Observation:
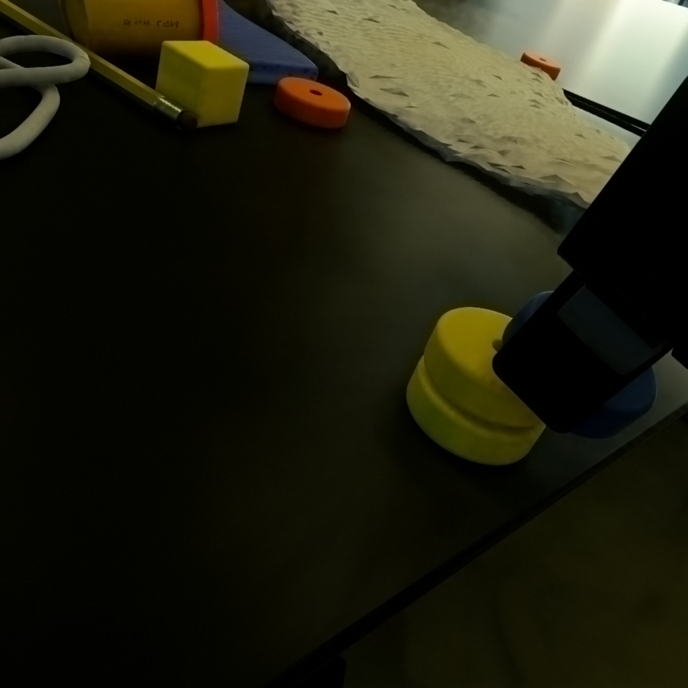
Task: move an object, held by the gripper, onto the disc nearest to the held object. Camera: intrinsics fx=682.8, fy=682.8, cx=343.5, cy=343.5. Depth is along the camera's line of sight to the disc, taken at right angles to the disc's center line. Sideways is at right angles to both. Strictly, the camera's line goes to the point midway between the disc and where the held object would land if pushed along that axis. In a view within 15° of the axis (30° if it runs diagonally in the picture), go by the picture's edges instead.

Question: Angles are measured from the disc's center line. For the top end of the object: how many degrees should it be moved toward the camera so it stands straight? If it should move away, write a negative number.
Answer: -7°

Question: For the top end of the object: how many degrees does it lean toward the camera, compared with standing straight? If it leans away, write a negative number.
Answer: +7°

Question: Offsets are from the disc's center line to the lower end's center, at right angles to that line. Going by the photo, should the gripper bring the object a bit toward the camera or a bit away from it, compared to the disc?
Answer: A bit away from the camera, 4.7 mm.

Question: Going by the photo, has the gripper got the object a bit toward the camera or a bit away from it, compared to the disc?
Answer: A bit toward the camera, 4.7 mm.

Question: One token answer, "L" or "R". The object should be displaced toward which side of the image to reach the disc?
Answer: L

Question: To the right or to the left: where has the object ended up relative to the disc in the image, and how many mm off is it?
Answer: To the right, 15.7 mm

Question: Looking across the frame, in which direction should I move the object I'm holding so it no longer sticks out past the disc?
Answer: To the left.

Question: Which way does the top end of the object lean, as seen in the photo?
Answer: Right
